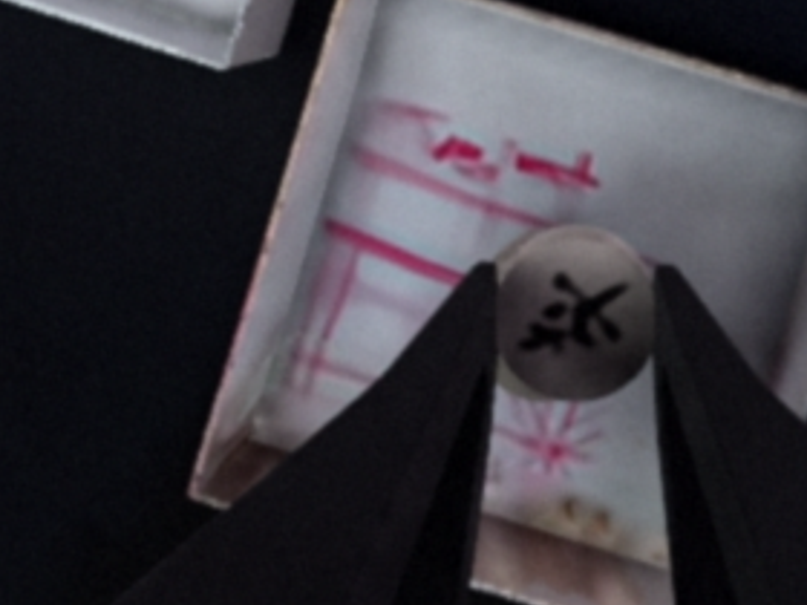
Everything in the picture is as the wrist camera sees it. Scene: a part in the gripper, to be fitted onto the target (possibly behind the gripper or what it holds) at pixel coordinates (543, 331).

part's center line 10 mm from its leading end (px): [575, 320]
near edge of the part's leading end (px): [585, 223]
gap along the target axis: 6.1 mm
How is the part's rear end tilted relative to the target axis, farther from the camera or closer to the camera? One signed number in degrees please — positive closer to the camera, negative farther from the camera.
-1
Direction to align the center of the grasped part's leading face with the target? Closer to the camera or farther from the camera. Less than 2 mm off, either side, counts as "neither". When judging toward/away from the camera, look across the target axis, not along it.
farther
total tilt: 1°
